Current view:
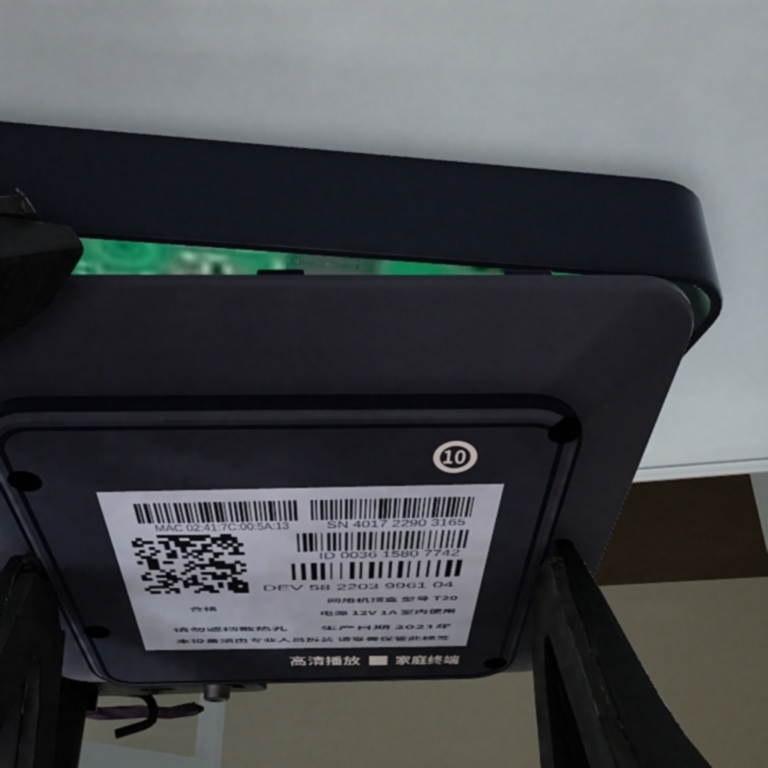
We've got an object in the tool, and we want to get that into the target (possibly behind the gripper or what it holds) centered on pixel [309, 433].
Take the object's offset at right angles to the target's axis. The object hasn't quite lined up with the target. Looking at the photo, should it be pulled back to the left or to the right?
It should be pulled back to the right.
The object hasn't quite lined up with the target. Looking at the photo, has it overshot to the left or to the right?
It has overshot to the left.
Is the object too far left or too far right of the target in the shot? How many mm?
Left, 1.2 mm
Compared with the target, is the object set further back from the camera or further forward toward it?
Further forward
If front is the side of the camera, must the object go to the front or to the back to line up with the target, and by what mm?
To the back, 1.5 mm.
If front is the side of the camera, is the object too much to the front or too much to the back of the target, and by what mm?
Too much to the front, 1.5 mm.
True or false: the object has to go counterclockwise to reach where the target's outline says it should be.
False.
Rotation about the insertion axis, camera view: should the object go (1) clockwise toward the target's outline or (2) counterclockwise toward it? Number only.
1
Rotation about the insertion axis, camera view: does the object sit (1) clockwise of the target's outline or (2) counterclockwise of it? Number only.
2
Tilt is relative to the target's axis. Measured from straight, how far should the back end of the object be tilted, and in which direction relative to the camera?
16°, away from the camera
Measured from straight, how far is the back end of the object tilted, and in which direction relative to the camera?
16°, toward the camera
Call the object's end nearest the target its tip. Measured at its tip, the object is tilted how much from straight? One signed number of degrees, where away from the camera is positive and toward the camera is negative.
+16°
